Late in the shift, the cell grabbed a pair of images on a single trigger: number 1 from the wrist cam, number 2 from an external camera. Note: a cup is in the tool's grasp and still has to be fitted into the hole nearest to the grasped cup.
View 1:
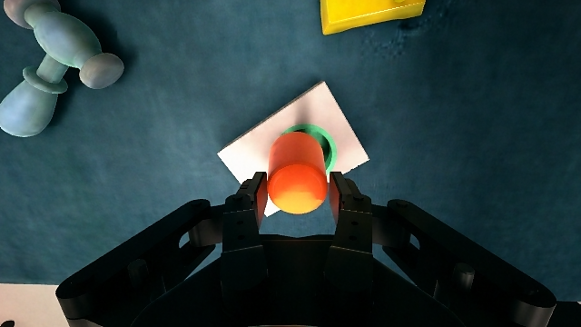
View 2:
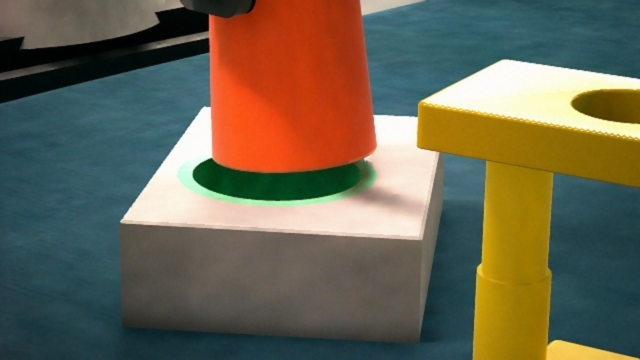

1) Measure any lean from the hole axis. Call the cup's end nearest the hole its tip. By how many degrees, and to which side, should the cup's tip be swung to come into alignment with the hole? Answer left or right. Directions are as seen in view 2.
4 degrees, left

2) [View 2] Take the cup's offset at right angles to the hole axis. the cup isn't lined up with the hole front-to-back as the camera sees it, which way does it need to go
forward, toward the camera

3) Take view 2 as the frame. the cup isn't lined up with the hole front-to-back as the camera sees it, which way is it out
back, away from the camera

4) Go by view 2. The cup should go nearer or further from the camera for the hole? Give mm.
Nearer, 5.9 mm.

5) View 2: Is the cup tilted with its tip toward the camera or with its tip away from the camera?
It's tilted 3° with its tip toward the camera.

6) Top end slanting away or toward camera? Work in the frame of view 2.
away

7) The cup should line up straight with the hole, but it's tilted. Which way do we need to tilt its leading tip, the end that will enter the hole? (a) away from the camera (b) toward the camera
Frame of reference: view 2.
a

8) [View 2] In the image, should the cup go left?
Yes

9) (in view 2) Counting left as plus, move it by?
4.7 mm
